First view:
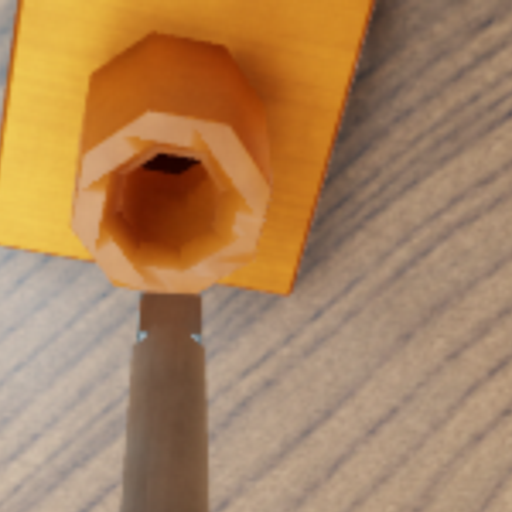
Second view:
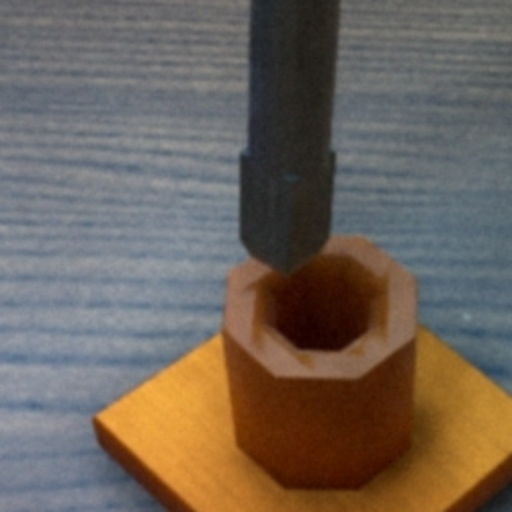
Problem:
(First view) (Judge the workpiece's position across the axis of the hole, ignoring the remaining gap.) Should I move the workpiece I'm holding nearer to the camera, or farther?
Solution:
I should move it nearer.
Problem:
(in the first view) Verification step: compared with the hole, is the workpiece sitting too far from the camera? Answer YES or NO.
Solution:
YES
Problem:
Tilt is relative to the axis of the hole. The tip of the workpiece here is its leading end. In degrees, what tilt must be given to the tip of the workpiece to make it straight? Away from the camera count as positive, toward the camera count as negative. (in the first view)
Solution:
-8°
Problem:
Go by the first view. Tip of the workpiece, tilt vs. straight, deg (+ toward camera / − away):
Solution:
-8°
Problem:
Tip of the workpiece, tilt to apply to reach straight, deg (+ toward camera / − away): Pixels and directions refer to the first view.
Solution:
8°
